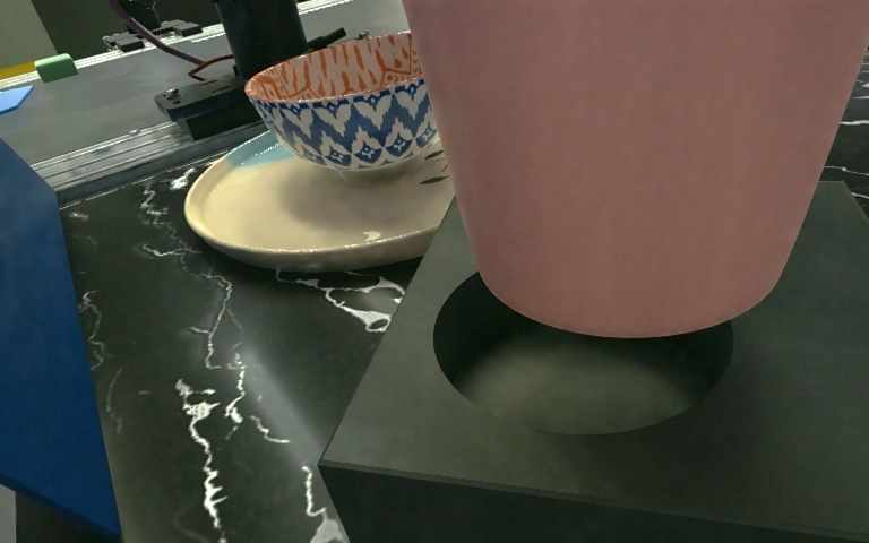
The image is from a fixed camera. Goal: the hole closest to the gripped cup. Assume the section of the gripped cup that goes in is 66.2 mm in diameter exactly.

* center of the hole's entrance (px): (573, 320)
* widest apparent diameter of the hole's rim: 300 px
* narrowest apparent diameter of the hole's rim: 189 px
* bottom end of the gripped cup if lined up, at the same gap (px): (571, 247)
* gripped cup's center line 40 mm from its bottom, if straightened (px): (621, 51)
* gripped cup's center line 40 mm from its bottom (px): (621, 51)
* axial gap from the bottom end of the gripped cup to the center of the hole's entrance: 20 mm
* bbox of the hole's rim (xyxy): [433, 244, 732, 433]
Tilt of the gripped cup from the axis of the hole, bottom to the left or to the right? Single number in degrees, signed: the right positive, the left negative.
0
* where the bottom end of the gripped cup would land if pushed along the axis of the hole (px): (617, 321)
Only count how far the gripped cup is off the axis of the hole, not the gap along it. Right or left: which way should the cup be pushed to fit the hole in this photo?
It should be pushed to the left.
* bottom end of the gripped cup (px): (618, 247)
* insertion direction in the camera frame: [0.16, 0.82, 0.55]
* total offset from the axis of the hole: 10 mm
